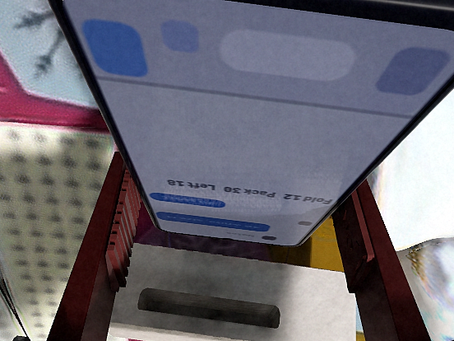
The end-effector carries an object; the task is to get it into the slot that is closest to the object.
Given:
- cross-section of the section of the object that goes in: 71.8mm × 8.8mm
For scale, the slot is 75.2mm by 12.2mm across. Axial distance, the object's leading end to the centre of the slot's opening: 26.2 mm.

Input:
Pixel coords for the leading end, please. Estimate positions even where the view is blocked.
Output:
(228, 232)
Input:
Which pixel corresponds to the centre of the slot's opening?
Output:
(209, 307)
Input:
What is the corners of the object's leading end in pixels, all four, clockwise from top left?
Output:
(167, 217), (290, 232), (289, 248), (164, 233)
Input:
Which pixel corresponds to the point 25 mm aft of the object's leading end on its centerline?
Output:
(231, 218)
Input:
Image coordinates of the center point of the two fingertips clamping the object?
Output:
(236, 178)
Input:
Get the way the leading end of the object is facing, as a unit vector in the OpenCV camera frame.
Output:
[-0.05, 0.25, 0.97]
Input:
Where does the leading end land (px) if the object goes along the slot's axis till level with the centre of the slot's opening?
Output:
(225, 251)
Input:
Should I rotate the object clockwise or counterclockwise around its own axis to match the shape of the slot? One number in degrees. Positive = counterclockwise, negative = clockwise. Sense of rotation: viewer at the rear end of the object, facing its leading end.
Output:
-1
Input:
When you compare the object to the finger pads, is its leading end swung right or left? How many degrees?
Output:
left, 1°
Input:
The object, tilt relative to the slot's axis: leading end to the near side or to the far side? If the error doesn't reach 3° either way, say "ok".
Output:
far side
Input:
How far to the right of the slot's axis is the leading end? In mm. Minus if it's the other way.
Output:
5.7
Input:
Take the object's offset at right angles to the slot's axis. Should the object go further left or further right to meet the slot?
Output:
left
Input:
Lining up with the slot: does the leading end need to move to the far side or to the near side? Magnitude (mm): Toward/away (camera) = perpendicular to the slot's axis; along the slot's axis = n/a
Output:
near side, 32.3 mm
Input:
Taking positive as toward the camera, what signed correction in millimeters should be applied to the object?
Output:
+32.3 mm
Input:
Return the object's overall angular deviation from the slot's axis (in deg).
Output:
9°
